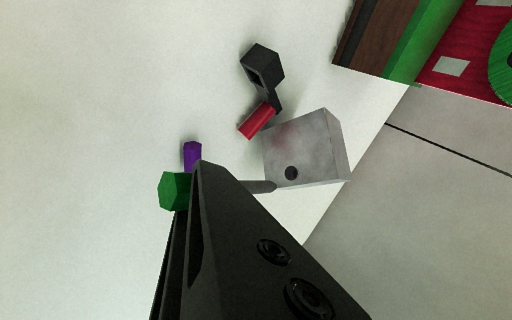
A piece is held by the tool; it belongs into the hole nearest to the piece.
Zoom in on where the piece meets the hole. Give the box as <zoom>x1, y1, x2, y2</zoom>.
<zoom>230, 140, 330, 240</zoom>
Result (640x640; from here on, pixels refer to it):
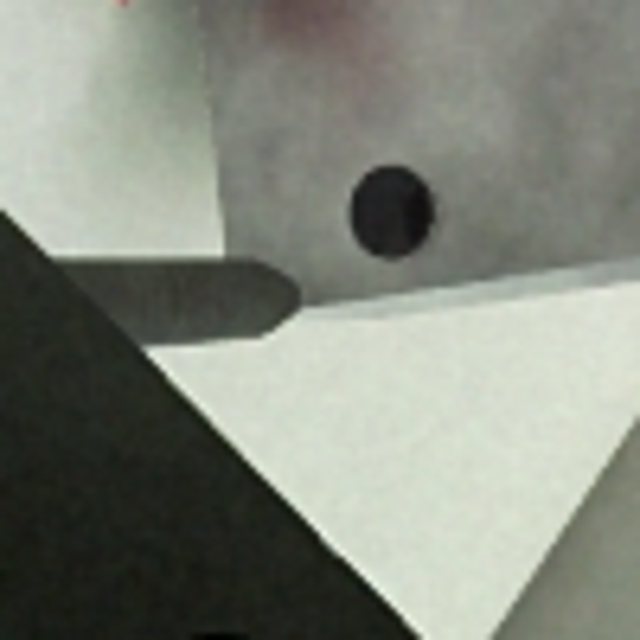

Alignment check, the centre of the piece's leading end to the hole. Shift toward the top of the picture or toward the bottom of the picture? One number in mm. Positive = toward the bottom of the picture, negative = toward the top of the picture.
-10.0

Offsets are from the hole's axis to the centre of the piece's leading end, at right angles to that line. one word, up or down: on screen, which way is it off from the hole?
down
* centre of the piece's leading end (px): [284, 298]
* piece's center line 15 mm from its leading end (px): [193, 301]
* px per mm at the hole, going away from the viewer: 7.7
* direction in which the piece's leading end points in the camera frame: [0.64, 0.08, 0.77]
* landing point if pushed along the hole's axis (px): [381, 299]
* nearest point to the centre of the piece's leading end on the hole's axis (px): [293, 200]
